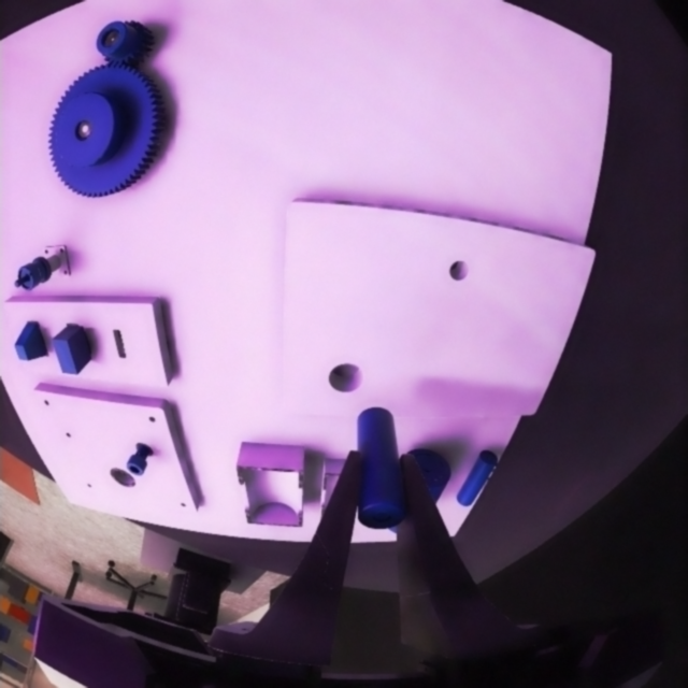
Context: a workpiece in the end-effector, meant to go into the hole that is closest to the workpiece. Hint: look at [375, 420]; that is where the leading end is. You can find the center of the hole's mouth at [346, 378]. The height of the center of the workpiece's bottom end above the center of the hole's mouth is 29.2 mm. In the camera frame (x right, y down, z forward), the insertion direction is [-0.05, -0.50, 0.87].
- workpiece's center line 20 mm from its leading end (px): [377, 454]
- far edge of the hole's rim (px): [348, 392]
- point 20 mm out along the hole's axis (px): [348, 404]
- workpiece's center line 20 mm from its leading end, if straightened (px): [381, 455]
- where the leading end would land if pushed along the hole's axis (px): [368, 380]

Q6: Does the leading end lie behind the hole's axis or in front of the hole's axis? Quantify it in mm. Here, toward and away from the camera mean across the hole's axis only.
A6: 3 mm behind

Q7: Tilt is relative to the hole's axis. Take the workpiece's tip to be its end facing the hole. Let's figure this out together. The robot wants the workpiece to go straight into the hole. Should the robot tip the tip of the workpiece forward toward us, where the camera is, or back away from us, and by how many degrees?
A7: Forward toward us, 2 degrees.

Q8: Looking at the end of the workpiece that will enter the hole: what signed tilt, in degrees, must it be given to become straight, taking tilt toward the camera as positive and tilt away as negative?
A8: 2°

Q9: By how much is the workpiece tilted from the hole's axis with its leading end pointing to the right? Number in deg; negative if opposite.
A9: 4

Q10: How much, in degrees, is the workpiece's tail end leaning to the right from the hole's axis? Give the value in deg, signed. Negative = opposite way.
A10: -4
